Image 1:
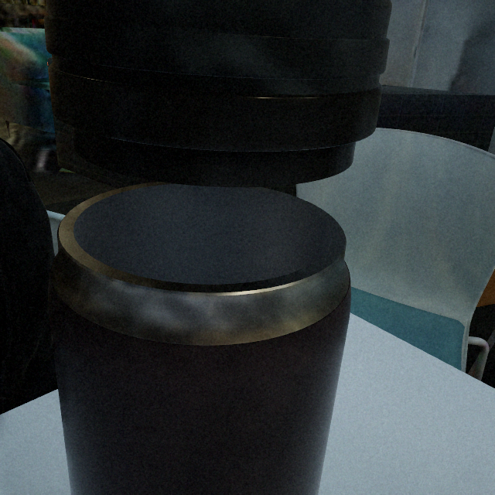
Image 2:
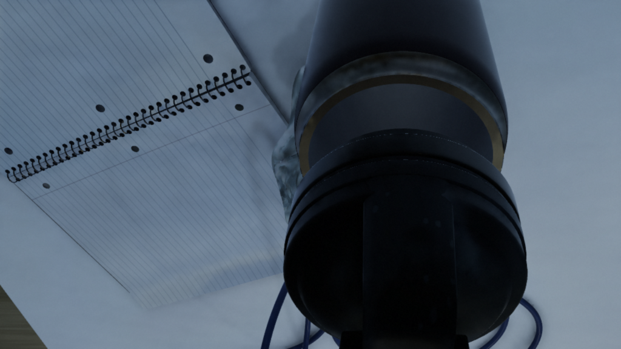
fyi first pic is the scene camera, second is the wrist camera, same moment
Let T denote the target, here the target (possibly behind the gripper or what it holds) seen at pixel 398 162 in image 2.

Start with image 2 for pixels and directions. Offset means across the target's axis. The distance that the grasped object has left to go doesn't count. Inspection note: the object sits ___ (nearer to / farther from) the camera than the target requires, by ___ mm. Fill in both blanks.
Farther from, 3 mm
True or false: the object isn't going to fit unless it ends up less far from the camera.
True
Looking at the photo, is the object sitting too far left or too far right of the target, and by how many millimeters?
Too far right, 1 mm
